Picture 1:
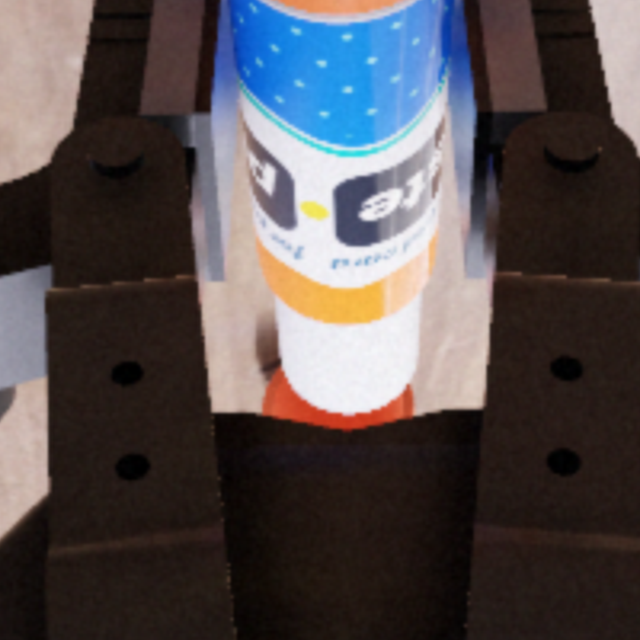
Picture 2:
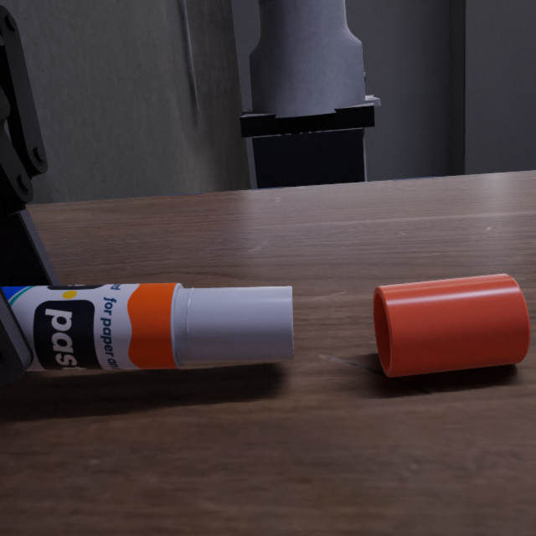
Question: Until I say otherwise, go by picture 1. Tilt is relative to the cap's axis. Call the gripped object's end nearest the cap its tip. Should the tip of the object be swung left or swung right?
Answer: It should be swung right.
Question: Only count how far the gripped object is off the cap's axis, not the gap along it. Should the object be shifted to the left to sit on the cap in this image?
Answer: Yes
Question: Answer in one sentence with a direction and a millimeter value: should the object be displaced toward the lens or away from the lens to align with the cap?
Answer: It should be displaced 4.2 mm away from the lens.
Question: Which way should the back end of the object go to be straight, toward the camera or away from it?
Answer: Away from the camera, by 4°.
